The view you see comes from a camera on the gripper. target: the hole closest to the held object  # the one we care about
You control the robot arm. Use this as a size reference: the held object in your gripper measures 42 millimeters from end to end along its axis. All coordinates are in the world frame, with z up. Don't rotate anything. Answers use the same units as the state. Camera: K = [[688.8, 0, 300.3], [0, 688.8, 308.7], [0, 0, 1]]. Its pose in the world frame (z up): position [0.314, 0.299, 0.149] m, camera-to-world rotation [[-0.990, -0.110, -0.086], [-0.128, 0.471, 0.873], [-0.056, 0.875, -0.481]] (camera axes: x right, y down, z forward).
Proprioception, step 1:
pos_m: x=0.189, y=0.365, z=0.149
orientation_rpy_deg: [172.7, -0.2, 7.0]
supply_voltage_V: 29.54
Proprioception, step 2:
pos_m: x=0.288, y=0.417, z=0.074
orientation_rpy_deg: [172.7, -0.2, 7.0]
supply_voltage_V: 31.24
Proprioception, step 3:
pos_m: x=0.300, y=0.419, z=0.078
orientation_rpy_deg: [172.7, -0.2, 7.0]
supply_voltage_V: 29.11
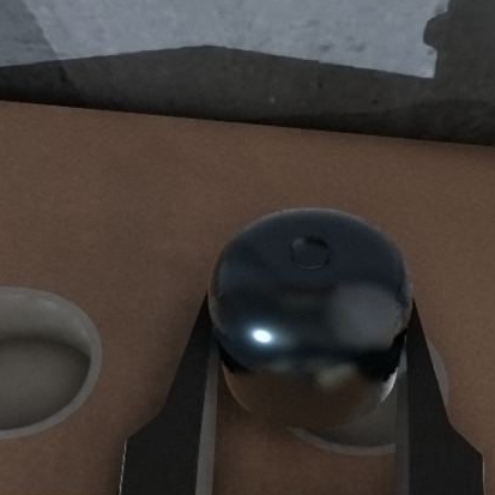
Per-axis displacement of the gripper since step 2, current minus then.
x=0.012, y=0.002, z=0.004

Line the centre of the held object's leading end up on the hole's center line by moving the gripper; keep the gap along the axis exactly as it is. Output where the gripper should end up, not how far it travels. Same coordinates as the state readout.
x=0.288, y=0.419, z=0.078

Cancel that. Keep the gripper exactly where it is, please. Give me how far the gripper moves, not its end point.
x=0.000, y=0.000, z=0.000
